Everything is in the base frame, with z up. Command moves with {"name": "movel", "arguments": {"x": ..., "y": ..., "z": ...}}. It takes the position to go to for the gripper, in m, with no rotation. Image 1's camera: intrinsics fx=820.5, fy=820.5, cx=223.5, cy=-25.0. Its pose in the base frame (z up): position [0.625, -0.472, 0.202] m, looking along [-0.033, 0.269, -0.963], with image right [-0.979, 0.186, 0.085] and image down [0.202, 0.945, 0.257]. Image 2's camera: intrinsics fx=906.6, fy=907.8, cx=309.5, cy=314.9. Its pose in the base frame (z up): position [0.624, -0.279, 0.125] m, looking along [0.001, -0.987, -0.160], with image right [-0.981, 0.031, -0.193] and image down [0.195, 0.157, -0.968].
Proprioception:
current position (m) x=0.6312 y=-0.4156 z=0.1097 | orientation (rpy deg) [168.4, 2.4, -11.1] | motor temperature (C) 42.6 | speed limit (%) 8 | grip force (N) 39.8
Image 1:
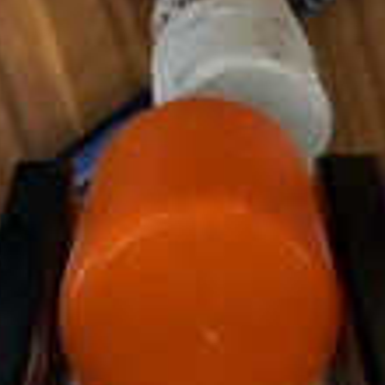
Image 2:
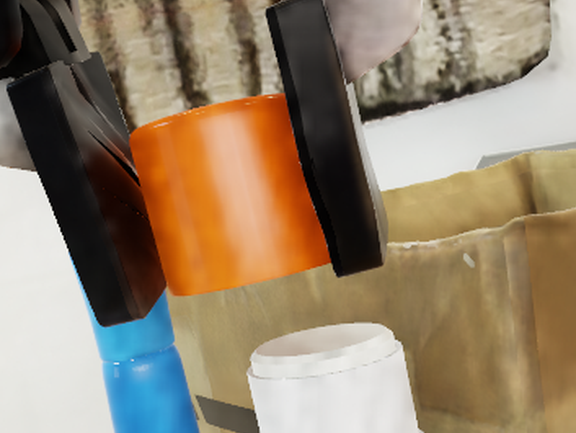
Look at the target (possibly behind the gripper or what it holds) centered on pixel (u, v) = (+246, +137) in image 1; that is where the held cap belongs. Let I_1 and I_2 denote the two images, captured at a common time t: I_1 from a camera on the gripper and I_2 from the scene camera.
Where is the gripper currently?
x=0.6312 y=-0.4156 z=0.1097
